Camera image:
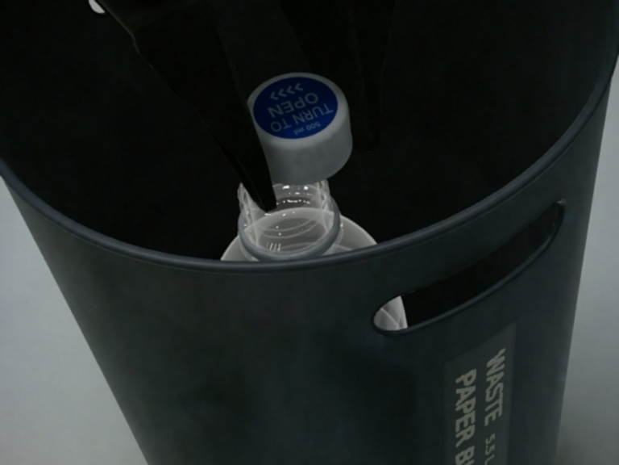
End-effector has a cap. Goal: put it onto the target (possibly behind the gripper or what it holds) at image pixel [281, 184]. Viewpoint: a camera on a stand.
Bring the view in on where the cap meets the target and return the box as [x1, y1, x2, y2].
[190, 50, 410, 270]
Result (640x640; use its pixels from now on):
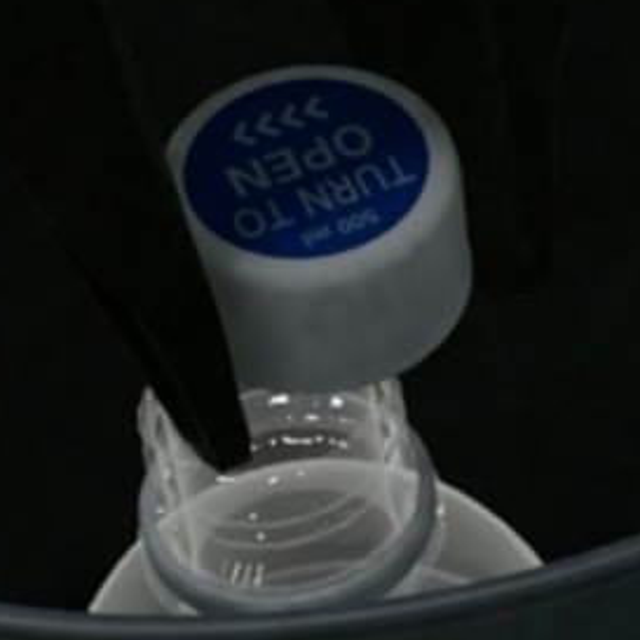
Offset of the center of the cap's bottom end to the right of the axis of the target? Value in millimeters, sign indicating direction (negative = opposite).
7.4
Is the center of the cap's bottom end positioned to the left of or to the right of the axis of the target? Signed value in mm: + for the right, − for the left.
7.4
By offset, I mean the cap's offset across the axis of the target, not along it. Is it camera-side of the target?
No.
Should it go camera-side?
Yes.
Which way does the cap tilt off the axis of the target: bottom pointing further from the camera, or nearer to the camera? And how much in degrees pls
4 degrees further
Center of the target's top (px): (266, 391)
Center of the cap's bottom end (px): (319, 279)
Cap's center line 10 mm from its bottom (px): (311, 212)
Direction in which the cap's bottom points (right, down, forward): [0.08, 0.62, 0.78]
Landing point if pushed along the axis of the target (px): (329, 336)
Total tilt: 4 degrees
